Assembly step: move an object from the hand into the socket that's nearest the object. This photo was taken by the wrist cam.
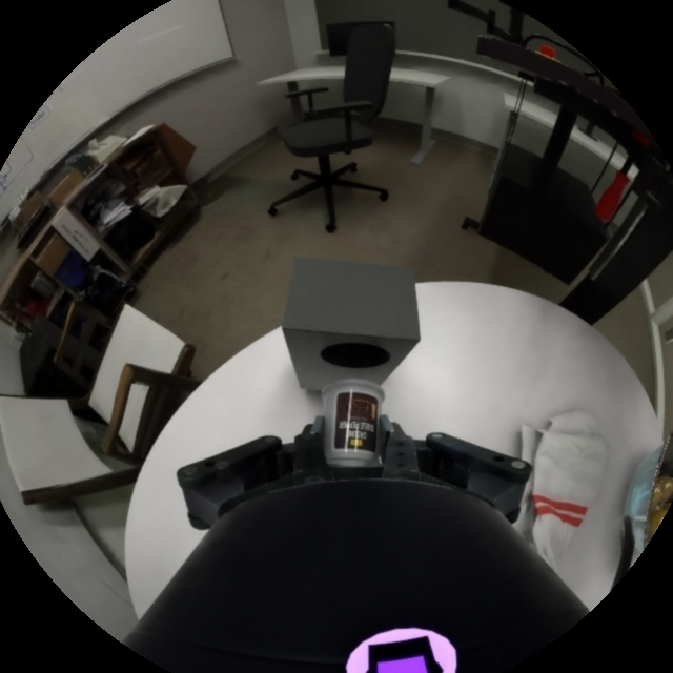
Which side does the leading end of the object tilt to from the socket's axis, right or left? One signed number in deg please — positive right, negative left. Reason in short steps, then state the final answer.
Leading end at [353, 393]
50 mm back along its center line: [349, 463]
If it were straight, that would be at [349, 464]
The difference has a component of 0.1 px left
At about 1.55 px/mm, that's 0.1 / 1.55 = 0.1 mm
Its rear end leans asin(0.1 / 50) = 0° that way
So: 0
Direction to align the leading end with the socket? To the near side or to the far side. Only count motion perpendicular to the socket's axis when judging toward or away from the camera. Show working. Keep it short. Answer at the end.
Leading end at [353, 393], socket at [355, 357]
Gap along the axis ≈ 18.8 mm
Pushed straight in, it lands at [354, 368]
Its miss has a component of 11.8 px to the far side
Scale that way ≈ 0.48 px/mm
Offset = 11.8 / 0.48 = 24.6 mm
So: Near side
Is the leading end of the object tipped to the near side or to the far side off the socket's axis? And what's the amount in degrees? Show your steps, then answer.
If it were straight, the object would be seen about 78° from end-on
It's seen about 62° from end-on
Its rear end leans 78 - 62 = 16° to the near side, so its leading end points to the far side
So: 16 deg to the far side
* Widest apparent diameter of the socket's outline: 70 px
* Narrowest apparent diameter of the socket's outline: 25 px
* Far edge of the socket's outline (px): [354, 368]
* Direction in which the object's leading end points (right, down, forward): [0.08, -0.76, 0.64]
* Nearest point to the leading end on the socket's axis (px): [354, 385]
